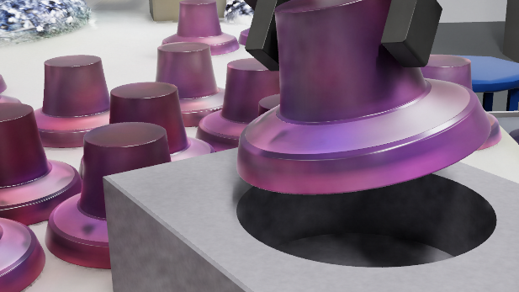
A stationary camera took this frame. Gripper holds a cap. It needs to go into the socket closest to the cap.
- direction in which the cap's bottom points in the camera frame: [0.21, 0.93, 0.31]
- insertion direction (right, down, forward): [0.02, 0.95, 0.32]
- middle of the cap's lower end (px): (359, 142)
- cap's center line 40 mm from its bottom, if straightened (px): (363, 14)
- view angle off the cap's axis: 71°
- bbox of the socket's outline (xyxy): [236, 164, 496, 267]
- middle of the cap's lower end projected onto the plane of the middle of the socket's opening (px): (358, 200)
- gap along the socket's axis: 19.8 mm
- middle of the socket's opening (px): (363, 207)
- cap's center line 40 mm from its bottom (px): (337, 17)
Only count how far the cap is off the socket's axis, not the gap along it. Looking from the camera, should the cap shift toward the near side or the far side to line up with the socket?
Near side
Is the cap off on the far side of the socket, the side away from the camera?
Yes
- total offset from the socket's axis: 5.6 mm
